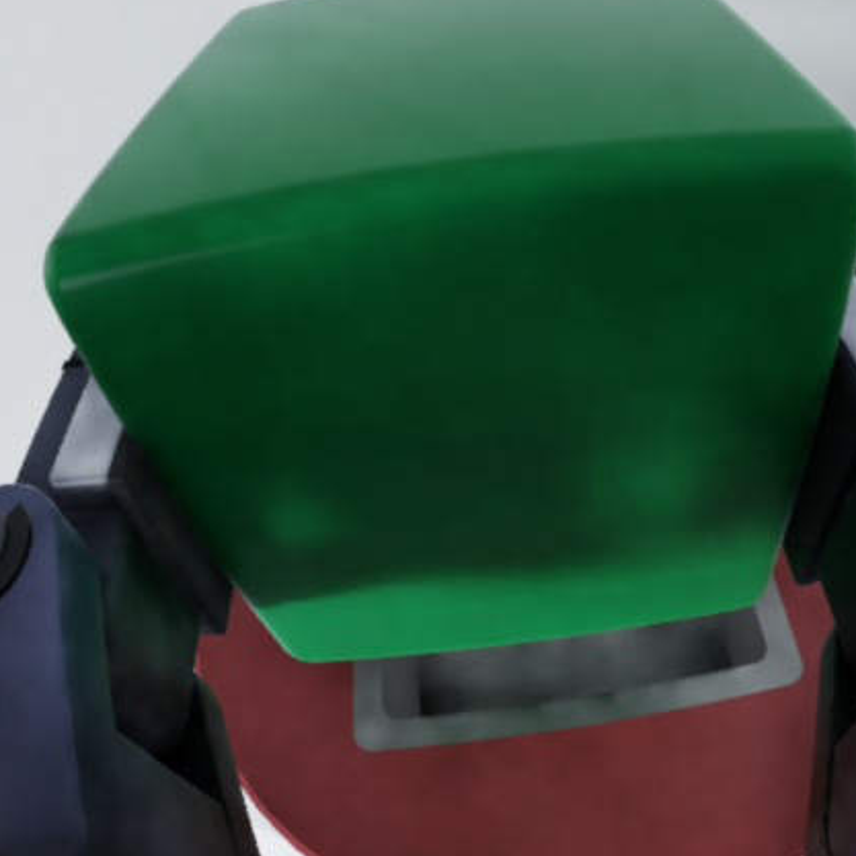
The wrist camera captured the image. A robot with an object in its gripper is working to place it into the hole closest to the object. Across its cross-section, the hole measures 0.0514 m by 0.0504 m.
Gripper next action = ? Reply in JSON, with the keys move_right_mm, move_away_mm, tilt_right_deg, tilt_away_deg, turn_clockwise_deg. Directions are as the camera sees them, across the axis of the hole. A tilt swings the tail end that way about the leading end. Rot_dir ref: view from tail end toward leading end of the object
{"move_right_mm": 4.0, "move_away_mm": 3.1, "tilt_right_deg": -1, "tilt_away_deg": 0, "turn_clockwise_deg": -1}
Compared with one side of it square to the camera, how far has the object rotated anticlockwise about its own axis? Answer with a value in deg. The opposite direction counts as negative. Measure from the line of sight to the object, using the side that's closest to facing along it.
-3.6
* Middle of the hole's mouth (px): (552, 532)
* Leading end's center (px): (508, 458)
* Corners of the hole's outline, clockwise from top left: (384, 427), (680, 384), (772, 660), (382, 720)
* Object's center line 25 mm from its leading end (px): (480, 289)
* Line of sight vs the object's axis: 40.6°
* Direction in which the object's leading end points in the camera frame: [0.05, 0.70, 0.71]
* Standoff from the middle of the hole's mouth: 21.3 mm
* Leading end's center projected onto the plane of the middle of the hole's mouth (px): (527, 554)
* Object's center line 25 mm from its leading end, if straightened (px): (477, 289)
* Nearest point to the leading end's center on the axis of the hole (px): (538, 433)
